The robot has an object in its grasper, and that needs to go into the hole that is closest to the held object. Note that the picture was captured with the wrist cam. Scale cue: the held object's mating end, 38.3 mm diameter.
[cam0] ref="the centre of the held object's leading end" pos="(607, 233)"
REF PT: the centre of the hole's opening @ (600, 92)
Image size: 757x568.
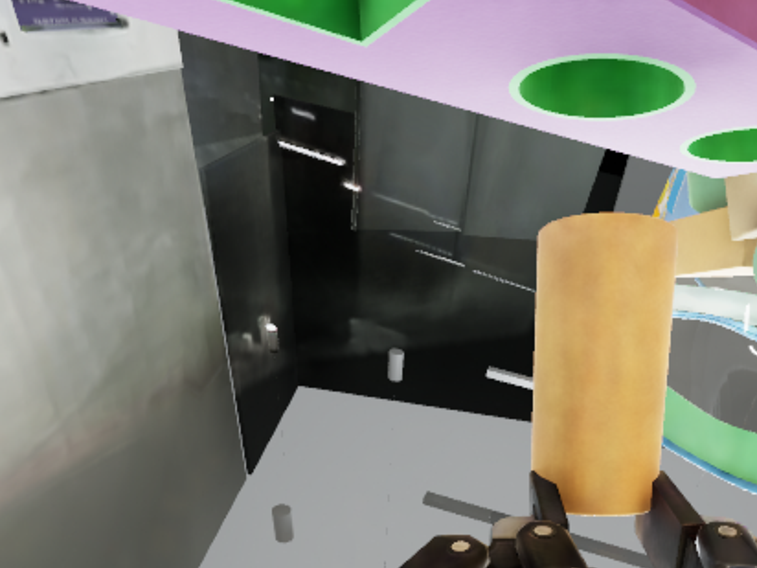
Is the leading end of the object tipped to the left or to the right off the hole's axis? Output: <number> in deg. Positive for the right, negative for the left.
-2
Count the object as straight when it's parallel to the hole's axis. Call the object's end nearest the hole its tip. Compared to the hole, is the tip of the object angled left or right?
Left.
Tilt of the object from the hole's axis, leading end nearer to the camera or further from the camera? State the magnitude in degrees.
8° further
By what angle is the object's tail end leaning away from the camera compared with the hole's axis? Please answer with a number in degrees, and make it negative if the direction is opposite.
-8
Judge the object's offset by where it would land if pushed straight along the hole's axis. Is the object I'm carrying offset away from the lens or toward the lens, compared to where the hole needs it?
It's offset away from the lens.
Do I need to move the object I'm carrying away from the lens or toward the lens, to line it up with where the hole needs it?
I need to move it toward the lens.
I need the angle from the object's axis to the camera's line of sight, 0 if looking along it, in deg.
76
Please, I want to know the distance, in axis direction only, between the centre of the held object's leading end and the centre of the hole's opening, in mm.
30.9
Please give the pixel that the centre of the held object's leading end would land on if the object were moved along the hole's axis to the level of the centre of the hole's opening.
(617, 96)
